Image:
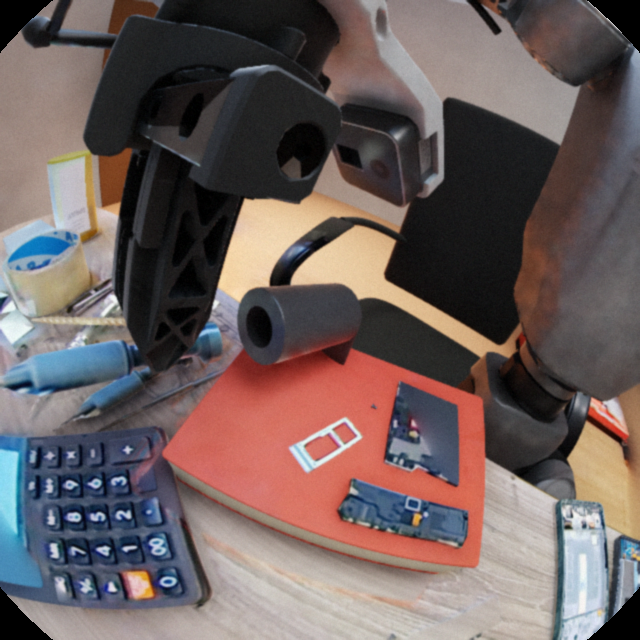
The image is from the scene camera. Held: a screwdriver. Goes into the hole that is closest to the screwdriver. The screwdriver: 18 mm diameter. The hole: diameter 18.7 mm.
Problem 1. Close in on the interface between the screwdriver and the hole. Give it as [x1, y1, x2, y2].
[60, 180, 330, 450]
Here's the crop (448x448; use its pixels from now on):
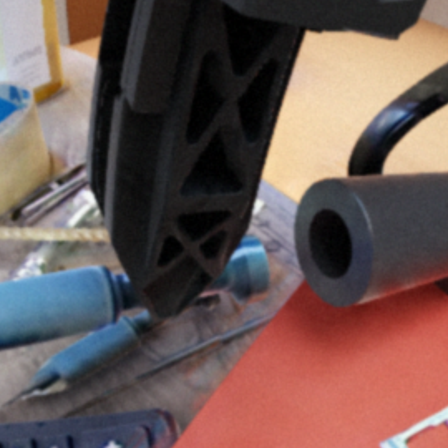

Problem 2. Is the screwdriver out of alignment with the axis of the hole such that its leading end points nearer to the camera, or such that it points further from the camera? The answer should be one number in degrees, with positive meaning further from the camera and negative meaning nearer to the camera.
-3.4

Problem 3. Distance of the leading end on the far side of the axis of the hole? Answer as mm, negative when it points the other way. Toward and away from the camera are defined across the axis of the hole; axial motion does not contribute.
10

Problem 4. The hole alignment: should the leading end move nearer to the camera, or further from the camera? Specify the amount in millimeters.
Nearer, 10 mm
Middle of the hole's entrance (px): (329, 244)
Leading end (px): (254, 266)
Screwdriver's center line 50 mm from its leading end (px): (62, 303)
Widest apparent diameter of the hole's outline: 71 px
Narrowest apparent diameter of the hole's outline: 42 px
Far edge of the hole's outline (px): (309, 248)
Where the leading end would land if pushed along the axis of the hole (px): (310, 256)
